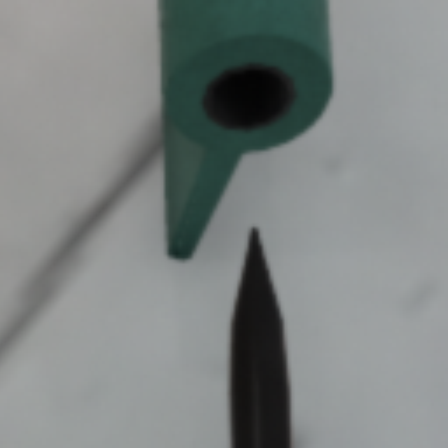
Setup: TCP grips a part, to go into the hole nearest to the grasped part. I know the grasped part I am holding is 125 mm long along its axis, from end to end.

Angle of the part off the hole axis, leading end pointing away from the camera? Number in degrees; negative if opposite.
-9
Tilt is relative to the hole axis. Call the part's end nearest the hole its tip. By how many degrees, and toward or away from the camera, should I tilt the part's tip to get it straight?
9 degrees, away from the camera.
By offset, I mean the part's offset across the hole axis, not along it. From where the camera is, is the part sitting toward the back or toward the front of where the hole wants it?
front
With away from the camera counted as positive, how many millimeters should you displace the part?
1.7 mm
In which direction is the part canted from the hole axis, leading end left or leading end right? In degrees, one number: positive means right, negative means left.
1
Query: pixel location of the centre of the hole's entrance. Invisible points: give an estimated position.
[248, 99]
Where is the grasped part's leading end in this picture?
[254, 228]
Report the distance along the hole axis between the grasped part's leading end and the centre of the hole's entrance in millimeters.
22.6 mm
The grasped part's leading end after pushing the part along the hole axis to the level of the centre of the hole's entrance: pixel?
[247, 90]
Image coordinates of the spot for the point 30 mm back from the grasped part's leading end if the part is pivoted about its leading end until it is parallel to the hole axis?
[263, 423]
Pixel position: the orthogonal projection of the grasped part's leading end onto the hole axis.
[255, 235]
